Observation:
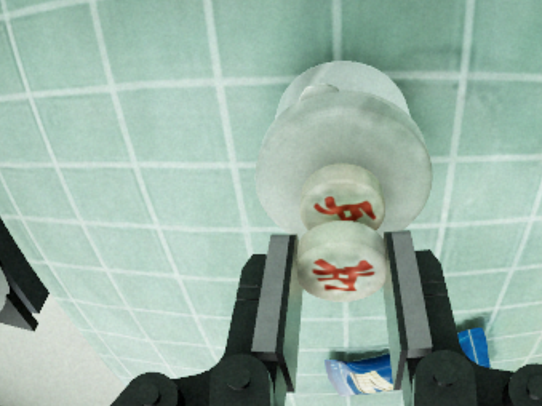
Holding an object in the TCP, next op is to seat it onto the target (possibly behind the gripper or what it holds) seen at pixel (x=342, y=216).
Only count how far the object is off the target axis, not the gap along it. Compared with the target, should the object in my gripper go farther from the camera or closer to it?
It should go closer to the camera.
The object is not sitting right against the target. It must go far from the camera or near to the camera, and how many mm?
Near to the camera, by 4.5 mm.
